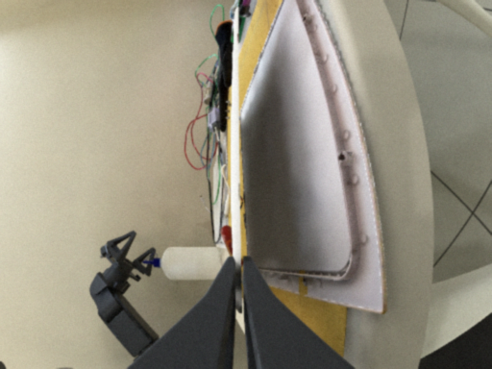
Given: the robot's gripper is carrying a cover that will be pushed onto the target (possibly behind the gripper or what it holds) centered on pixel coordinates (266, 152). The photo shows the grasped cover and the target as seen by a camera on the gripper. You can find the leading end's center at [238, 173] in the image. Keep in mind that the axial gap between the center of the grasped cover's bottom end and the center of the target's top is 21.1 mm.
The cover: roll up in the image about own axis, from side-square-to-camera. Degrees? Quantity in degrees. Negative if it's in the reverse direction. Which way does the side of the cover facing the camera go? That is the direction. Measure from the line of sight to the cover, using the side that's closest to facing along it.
21
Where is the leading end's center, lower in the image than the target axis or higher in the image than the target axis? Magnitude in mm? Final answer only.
Lower, 18.2 mm
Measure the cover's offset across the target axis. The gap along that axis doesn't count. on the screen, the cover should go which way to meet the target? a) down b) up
b
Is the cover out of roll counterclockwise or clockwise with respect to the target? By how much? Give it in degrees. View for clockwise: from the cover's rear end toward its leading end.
Counterclockwise, 1 degree
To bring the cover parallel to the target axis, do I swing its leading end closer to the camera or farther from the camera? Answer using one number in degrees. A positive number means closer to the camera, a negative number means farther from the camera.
-10
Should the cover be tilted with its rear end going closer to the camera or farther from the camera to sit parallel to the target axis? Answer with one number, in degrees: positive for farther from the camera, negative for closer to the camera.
-10
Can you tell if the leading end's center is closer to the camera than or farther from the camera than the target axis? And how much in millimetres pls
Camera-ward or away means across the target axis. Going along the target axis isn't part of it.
Hard to tell from this view: probably between 2.0 mm farther and 14.0 mm farther. I'd look again from closer, or from another side.
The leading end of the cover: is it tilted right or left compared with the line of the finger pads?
Right
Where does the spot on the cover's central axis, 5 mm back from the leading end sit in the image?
[232, 173]
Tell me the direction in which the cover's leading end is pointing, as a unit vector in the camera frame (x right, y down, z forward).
[1.00, -0.01, 0.03]
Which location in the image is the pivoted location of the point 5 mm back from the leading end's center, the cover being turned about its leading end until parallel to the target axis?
[232, 173]
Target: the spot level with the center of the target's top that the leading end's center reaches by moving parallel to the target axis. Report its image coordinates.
[262, 173]
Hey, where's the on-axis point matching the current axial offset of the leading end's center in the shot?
[241, 151]
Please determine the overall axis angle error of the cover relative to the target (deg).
10 degrees
